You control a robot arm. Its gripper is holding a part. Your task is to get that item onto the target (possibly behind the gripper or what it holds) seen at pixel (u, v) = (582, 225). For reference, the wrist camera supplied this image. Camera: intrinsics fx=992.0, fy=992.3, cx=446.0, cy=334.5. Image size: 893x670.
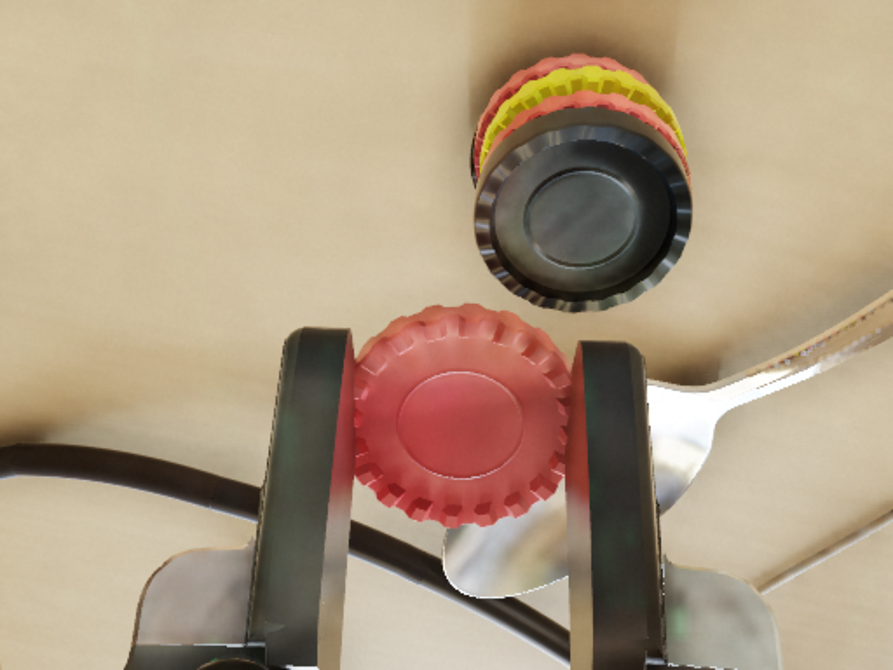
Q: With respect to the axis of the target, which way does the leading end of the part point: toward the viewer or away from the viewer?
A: away

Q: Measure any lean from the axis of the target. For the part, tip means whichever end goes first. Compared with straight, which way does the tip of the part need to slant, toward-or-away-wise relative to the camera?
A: Toward the camera

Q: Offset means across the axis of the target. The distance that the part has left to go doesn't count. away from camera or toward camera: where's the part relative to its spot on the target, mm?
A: away from camera, 12.3 mm

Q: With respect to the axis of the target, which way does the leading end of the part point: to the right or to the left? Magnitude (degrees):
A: 2° left

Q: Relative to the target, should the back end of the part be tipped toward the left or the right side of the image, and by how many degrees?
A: Toward the left side, 2 degrees

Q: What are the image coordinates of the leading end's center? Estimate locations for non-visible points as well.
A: (461, 409)

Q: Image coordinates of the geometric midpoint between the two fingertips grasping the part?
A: (463, 366)

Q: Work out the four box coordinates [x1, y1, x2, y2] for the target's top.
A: [473, 123, 695, 315]

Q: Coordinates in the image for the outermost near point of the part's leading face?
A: (455, 300)

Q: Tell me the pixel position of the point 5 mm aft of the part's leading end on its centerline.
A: (460, 429)

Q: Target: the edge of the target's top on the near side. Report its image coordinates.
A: (585, 122)

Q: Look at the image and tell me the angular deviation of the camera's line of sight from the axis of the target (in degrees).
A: 31

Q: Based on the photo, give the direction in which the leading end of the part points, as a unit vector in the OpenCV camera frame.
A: [0.03, -0.46, 0.89]

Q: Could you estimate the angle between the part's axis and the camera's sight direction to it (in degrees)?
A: 32

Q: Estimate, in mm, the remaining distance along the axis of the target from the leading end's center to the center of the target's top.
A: 26.2 mm

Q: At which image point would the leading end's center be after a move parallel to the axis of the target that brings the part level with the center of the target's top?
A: (468, 297)

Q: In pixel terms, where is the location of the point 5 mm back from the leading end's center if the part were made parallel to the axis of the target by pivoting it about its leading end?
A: (459, 435)
